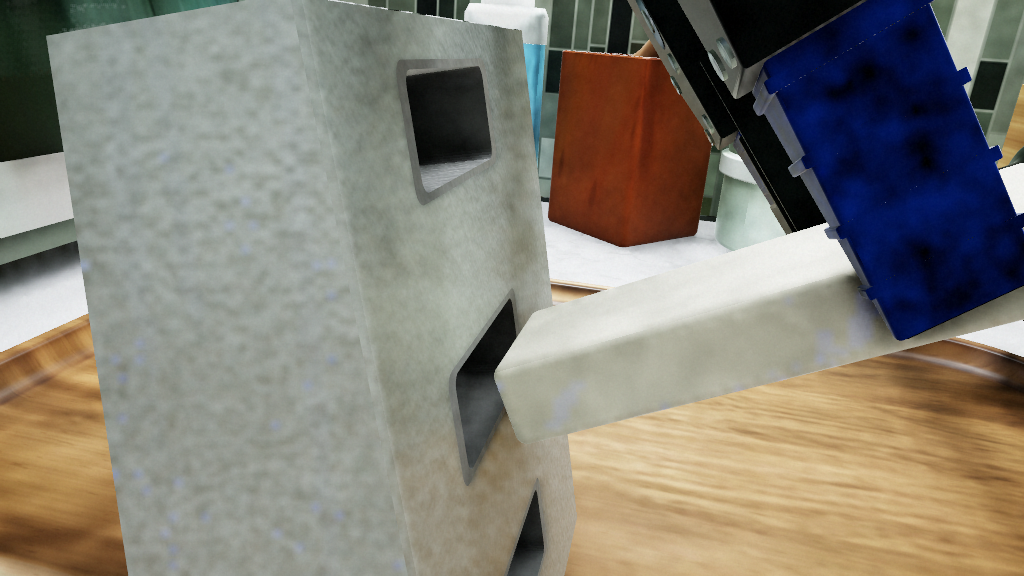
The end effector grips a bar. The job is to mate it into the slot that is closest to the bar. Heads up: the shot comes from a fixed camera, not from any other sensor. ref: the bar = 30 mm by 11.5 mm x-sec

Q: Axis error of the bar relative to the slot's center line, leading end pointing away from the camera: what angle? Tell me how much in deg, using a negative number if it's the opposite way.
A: +3
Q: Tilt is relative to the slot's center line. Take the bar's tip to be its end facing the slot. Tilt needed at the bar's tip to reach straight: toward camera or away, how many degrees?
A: Toward, 3°
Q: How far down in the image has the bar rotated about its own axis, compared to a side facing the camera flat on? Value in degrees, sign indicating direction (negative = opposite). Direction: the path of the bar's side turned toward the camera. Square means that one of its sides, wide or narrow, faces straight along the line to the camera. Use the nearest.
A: +16
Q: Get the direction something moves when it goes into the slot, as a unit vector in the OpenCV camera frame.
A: [-0.97, 0.05, 0.25]
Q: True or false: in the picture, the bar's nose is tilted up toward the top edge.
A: False
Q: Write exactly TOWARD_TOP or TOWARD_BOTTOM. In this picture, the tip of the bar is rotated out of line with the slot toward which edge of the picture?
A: TOWARD_BOTTOM
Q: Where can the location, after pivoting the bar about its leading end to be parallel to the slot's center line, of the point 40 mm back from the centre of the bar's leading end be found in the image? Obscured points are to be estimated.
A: (805, 366)
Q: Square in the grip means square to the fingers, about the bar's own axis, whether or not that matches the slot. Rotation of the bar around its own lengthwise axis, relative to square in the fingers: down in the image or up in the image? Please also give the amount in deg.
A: Down, 10 deg
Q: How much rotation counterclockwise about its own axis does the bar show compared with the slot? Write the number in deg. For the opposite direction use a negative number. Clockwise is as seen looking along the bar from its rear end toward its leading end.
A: -5
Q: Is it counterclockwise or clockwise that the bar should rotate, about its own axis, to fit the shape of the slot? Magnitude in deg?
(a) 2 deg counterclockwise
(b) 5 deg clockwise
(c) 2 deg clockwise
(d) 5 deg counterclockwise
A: d
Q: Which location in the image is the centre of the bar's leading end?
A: (524, 372)
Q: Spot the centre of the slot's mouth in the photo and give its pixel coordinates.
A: (493, 373)
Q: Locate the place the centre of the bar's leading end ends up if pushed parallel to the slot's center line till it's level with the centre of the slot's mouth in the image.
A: (493, 372)
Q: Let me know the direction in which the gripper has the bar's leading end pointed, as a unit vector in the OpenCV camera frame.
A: [-0.92, 0.29, 0.27]
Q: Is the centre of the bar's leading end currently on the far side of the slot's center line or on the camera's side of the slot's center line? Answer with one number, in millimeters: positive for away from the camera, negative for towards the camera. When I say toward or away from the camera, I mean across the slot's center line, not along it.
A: +0.3
